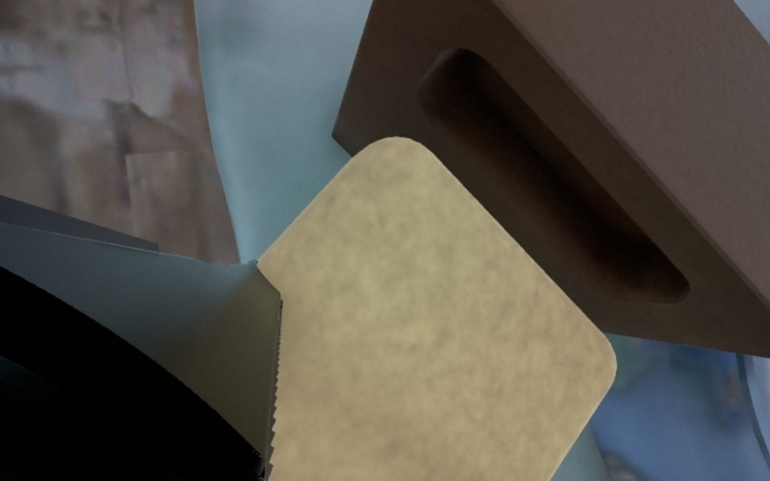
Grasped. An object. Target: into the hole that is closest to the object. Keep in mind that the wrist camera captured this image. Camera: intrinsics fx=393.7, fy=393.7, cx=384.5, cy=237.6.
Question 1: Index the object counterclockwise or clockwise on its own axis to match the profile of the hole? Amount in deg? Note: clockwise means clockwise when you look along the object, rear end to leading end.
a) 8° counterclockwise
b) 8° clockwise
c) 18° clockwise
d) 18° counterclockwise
a
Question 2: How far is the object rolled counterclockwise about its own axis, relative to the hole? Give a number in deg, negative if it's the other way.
-8
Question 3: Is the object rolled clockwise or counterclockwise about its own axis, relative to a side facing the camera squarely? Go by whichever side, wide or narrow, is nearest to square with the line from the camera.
clockwise
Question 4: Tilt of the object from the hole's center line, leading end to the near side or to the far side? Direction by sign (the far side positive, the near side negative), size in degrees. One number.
-4
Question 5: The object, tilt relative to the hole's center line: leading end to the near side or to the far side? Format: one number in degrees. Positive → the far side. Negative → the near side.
-4
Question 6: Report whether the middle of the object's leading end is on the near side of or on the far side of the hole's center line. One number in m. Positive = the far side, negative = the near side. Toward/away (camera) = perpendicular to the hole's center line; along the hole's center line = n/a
0.000
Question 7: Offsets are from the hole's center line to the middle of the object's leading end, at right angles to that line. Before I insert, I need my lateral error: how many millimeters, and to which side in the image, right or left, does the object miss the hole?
1 mm, right
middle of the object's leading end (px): (502, 245)
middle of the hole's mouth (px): (542, 190)
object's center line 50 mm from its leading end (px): (329, 468)
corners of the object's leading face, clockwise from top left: (384, 147), (417, 125), (624, 347), (559, 325)
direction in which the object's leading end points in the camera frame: [0.64, -0.75, 0.18]
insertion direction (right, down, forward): [0.66, -0.71, 0.25]
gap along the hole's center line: 0.015 m
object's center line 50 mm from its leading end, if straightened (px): (319, 466)
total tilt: 5°
